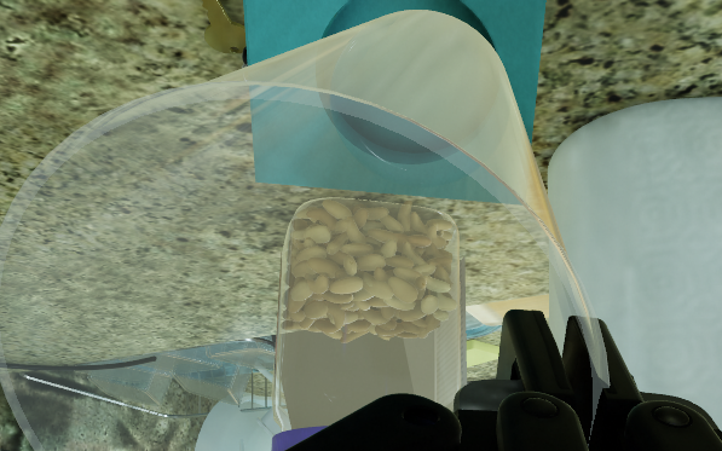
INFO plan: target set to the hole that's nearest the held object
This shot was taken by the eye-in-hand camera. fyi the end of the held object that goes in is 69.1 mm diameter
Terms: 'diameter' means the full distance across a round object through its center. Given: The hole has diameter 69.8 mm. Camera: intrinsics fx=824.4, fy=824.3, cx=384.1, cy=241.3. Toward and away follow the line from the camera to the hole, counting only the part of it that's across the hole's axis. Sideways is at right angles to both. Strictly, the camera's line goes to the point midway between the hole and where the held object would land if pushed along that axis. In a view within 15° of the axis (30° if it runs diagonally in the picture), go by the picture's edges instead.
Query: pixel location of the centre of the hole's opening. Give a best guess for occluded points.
(405, 78)
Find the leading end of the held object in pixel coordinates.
(420, 97)
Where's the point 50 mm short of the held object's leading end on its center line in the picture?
(400, 142)
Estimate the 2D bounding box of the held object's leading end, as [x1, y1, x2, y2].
[339, 12, 504, 175]
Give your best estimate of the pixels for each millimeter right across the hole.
2.7
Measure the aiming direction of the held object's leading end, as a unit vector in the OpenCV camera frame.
[0.17, -0.44, 0.88]
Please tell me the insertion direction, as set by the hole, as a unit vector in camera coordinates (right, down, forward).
[0.18, -0.46, 0.87]
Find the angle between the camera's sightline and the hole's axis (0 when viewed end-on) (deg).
19 deg
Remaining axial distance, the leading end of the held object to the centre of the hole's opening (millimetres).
2.4 mm
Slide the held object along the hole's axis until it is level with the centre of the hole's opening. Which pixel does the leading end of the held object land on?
(421, 95)
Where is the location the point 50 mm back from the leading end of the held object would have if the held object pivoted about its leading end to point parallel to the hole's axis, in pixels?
(399, 146)
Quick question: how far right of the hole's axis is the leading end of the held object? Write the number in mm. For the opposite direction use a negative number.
+8.3
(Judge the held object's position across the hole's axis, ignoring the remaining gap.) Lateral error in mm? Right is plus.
8.3 mm
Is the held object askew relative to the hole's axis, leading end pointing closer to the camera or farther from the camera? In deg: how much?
Farther, 1 deg
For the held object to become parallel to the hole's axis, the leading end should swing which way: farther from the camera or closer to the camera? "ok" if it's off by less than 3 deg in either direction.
ok
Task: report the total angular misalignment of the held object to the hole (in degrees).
1 deg
